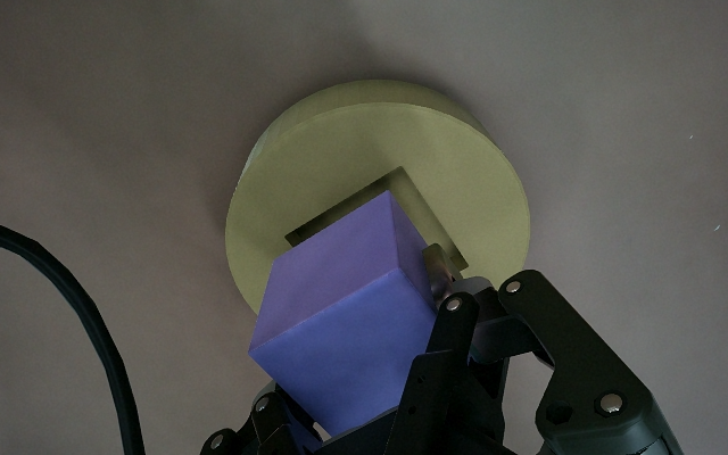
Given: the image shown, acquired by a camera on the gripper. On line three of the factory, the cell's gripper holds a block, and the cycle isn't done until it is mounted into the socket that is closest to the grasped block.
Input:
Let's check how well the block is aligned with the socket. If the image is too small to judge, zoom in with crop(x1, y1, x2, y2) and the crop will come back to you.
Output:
crop(180, 65, 570, 455)
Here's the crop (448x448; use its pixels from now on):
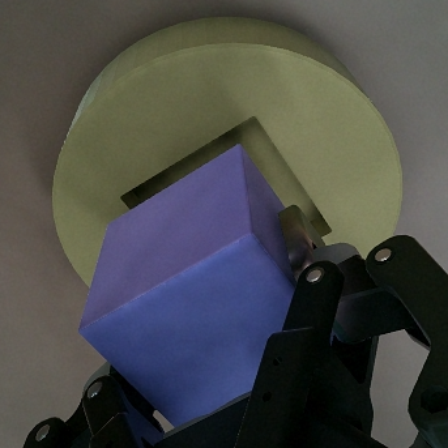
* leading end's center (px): [216, 241]
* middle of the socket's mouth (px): [228, 214]
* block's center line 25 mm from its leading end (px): [218, 280]
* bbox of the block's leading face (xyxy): [106, 141, 322, 326]
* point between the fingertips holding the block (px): [215, 266]
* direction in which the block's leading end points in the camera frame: [-0.01, -0.46, 0.89]
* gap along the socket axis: 22 mm
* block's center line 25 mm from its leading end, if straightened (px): [220, 283]
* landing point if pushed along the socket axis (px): [214, 210]
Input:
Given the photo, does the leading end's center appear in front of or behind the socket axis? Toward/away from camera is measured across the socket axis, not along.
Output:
in front
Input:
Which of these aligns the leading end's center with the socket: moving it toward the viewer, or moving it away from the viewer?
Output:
away
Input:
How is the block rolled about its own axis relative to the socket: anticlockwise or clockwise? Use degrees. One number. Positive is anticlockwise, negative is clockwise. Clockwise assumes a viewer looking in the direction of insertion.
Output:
1
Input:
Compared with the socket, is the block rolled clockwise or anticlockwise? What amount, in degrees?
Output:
1° anticlockwise
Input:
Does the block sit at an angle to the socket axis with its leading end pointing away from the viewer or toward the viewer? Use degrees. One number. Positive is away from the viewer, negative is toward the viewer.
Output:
3
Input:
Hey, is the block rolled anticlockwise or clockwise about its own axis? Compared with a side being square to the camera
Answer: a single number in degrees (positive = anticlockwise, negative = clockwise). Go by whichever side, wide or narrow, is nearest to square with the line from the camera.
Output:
32
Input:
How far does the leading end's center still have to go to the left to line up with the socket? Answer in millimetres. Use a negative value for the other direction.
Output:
-6
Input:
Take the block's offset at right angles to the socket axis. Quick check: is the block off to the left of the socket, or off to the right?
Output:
It's off to the left.
